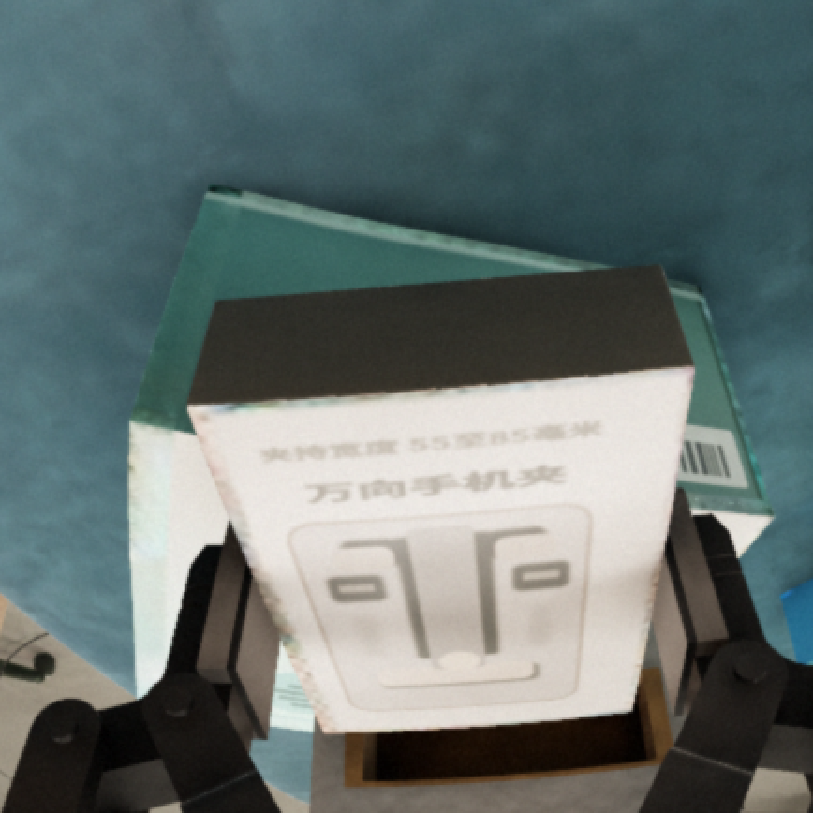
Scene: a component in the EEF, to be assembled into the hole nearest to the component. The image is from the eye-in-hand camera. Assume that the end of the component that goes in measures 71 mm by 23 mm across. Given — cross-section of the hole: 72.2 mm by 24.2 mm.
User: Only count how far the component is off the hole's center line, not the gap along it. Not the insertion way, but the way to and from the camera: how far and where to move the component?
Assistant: 4.8 mm closer to the camera

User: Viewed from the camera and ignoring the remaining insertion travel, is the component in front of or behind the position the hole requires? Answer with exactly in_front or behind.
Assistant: behind

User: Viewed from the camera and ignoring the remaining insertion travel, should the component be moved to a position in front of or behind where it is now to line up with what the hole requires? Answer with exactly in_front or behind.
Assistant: in_front

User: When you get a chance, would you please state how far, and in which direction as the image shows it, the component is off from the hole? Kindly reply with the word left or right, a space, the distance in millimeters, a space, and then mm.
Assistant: left 5.6 mm

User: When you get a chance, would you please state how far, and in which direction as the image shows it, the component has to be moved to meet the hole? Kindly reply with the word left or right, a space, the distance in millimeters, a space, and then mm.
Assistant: right 5.6 mm

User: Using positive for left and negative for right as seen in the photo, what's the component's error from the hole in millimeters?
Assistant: +5.6 mm
